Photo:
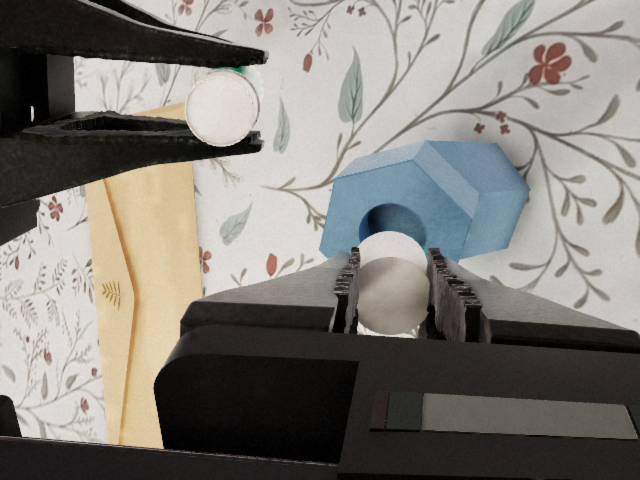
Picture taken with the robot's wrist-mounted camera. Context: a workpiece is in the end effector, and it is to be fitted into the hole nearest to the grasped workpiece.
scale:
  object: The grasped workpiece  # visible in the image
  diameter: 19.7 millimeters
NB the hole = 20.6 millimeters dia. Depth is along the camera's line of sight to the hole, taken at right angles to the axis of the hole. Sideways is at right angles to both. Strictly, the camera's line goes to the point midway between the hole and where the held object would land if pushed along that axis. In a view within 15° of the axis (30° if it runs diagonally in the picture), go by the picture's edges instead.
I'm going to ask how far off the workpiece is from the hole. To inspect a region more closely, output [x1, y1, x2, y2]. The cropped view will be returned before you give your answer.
[310, 150, 500, 340]
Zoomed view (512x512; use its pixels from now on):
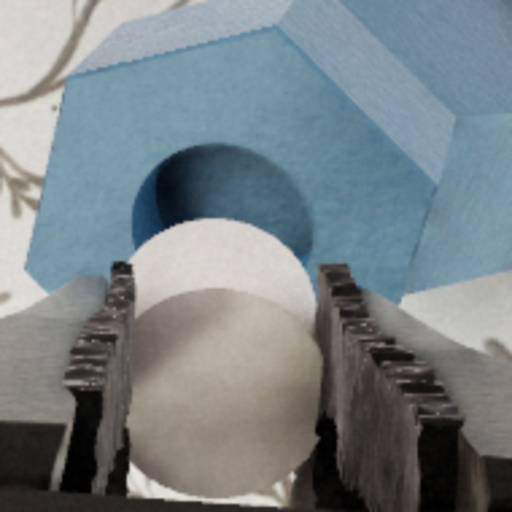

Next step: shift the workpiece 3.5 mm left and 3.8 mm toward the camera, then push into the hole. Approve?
Not yet. That move goes the wrong way. Tilt the workpiece's tail end 9° left and 8° away from the camera, pivoting on its leading end. Move the workpiece 3.5 mm left and 3.8 mm away from the camera. Then guide it straight in.

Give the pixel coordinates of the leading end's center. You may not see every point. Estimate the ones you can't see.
(213, 316)

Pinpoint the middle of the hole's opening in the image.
(220, 231)

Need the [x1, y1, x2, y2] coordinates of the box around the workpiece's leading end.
[111, 218, 316, 410]

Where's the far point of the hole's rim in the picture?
(181, 304)

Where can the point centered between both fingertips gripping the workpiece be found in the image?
(217, 356)

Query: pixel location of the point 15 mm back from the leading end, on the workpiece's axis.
(214, 372)

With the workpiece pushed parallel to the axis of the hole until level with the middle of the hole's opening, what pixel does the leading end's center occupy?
(263, 218)

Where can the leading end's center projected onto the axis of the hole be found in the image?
(165, 329)

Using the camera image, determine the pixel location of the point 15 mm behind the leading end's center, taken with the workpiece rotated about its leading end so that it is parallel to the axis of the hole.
(180, 380)
